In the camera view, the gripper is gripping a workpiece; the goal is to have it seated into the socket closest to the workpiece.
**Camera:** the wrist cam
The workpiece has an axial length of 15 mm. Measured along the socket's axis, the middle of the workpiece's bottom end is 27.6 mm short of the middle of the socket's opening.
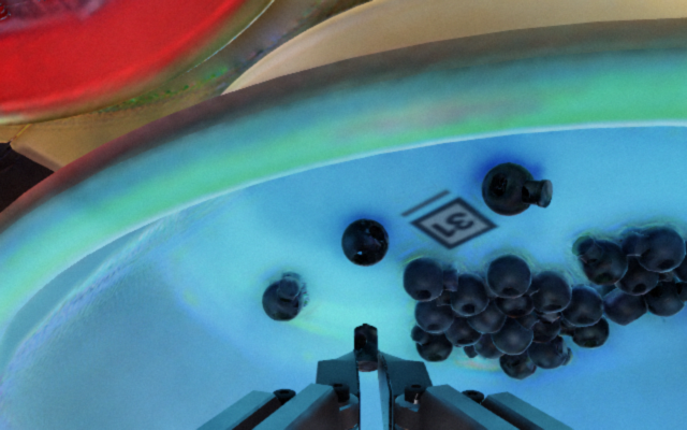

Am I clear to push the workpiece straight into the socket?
Yes. It's lined up and straight, so guide it straight in.
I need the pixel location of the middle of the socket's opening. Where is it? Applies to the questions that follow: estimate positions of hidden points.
(365, 258)
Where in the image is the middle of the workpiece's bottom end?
(365, 324)
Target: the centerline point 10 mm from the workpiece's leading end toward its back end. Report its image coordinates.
(366, 351)
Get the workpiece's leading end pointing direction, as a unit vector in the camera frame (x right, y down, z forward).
[0.00, -0.80, 0.59]
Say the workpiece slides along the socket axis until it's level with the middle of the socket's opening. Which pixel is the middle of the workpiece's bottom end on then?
(364, 258)
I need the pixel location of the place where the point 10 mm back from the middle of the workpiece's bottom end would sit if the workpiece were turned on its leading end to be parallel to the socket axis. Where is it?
(365, 351)
